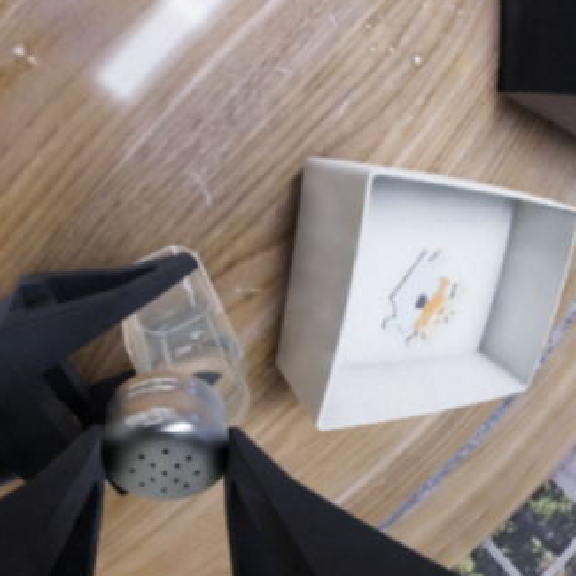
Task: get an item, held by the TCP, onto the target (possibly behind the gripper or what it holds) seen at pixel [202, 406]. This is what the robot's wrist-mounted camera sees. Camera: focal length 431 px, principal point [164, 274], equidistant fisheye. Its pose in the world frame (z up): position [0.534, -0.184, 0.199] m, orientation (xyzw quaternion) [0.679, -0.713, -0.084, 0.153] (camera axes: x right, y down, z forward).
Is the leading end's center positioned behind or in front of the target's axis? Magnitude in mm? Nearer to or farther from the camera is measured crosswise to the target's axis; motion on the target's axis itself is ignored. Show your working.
Leading end at [165, 415], target at [202, 406]
Gap along the axis ≈ 5.6 mm
Pushed straight on, it lands at [163, 404]
Its miss has a component of 10.9 px toward the viewer
Scale that way ≈ 2.63 px/mm
Offset = 10.9 / 2.63 = 4.1 mm
Answer: In front, 4.1 mm
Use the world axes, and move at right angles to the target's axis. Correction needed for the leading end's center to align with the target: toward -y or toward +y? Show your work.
Move to the right ≈ 10.9 mm, along [0.17, -0.98, 0.00]
Move away from the viewer ≈ 4.2 mm, along [-0.98, -0.17, 0.00]
y: 10.9 × -0.98 + 4.2 × -0.17 = -11.4 mm
Answer: -y
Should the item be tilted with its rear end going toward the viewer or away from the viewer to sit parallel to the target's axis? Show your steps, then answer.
Leading end at [165, 415]
20 mm back along its center line: [165, 469]
If it were straight, that would be at [174, 463]
The difference has a component of 4.5 px away from the viewer
At about 2.77 px/mm, that's 4.5 / 2.77 = 1.6 mm
Its rear end leans asin(1.6 / 20) = 5° that way, so its leading end points toward the viewer
Answer: Toward
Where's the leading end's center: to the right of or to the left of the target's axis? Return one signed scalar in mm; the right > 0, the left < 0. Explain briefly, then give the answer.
Leading end at [165, 415], target at [202, 406]
Gap along the axis ≈ 5.6 mm
Pushed straight on, it lands at [163, 404]
Its miss has a component of 36.7 px to the left
Scale that way ≈ 3.36 px/mm
Offset = 36.7 / 3.36 = 10.9 mm
Answer: -10.9
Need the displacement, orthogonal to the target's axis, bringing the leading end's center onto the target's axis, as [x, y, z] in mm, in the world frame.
[-2.2, -11.5, 0.0]
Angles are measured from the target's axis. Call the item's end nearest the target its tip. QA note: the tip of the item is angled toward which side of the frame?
Right
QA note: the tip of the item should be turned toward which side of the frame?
Left
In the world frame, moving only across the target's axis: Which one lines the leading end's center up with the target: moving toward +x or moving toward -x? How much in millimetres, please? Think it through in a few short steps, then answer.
Move to the right ≈ 10.9 mm, along [0.17, -0.98, 0.00]
Move away from the viewer ≈ 4.2 mm, along [-0.98, -0.17, 0.00]
x: 10.9 × 0.17 + 4.2 × -0.98 = -2.3 mm
Answer: -x, 2.3 mm
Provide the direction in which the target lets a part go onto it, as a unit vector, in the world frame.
[0.00, 0.00, -1.00]
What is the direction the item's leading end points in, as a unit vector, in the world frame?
[0.10, -0.12, -0.99]
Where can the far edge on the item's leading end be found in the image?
[177, 452]
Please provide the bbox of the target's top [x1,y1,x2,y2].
[153, 364, 250, 442]
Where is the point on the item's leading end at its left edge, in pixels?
[109, 422]
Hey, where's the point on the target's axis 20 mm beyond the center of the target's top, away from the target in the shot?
[215, 450]
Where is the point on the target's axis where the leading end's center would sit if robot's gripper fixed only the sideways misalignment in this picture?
[205, 417]
